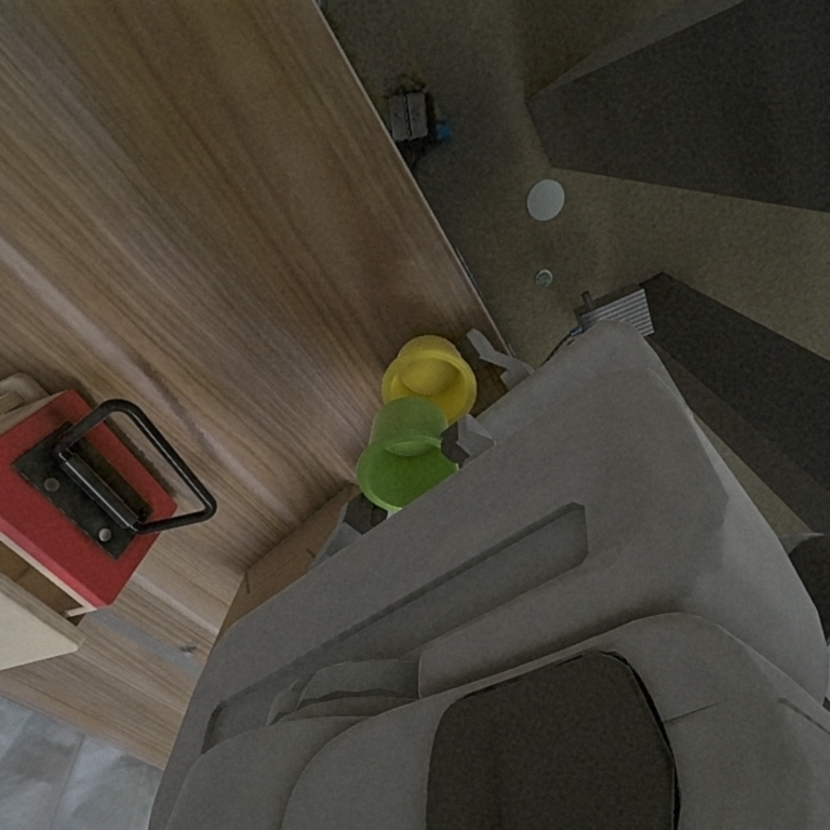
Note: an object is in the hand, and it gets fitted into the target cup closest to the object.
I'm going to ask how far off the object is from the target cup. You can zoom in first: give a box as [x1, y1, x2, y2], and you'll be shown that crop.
[340, 300, 530, 490]
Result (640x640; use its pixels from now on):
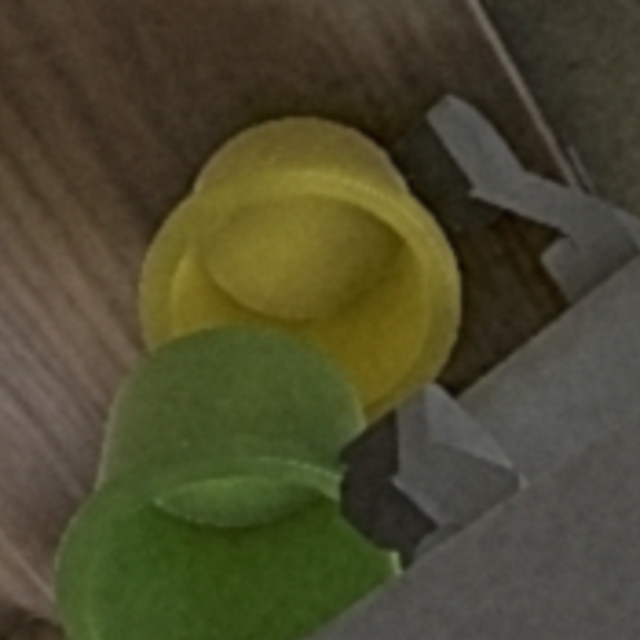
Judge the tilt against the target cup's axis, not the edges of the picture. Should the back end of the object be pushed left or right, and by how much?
Left, 3°
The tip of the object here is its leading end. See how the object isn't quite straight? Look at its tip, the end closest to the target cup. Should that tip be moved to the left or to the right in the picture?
Right
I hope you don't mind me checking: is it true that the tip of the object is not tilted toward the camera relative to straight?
No
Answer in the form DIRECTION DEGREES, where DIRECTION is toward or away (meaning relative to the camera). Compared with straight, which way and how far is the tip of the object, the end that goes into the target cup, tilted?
toward 4
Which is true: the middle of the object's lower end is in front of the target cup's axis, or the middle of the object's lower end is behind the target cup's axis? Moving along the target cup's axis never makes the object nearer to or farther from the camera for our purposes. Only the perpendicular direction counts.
behind
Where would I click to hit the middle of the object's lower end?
(235, 430)
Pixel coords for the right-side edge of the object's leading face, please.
(362, 429)
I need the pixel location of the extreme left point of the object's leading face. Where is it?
(107, 431)
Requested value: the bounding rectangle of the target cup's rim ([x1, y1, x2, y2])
[169, 194, 430, 422]
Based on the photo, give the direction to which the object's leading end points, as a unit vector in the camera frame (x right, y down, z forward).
[-0.03, -0.58, 0.81]
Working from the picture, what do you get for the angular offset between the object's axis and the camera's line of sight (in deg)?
37
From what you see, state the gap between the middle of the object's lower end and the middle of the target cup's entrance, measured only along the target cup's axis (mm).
29.1
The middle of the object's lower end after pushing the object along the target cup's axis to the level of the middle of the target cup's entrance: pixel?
(241, 336)
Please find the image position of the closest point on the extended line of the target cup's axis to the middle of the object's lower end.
(299, 406)
